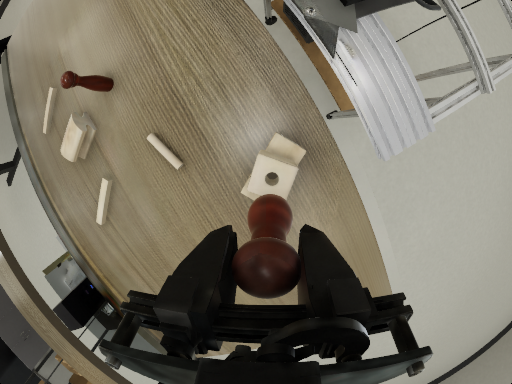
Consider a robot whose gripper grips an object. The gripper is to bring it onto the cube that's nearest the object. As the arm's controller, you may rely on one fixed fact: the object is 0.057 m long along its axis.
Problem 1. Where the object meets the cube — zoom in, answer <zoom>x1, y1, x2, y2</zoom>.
<zoom>150, 100, 380, 330</zoom>
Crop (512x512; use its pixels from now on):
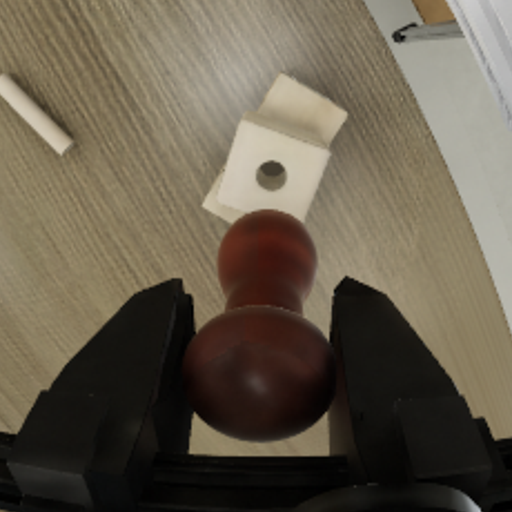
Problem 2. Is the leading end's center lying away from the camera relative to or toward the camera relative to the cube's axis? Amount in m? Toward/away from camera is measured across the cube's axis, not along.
0.011 m away
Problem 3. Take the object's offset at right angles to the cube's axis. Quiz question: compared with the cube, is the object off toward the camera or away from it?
Away from it
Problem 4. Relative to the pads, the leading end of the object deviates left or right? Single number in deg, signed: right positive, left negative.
2
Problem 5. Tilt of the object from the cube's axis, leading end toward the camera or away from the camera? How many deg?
6° toward
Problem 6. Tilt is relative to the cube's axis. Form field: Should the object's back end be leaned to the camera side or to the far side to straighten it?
The back end should be leaned 6° to the camera side.
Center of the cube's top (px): (271, 177)
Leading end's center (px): (268, 249)
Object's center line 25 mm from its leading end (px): (264, 306)
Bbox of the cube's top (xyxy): [212, 118, 332, 232]
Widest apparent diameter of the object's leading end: 92 px
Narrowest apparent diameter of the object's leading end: 81 px
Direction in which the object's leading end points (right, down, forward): [0.09, -0.40, 0.91]
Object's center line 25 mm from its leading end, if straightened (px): (265, 295)
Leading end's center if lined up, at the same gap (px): (269, 209)
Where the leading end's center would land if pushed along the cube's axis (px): (270, 209)
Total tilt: 6°
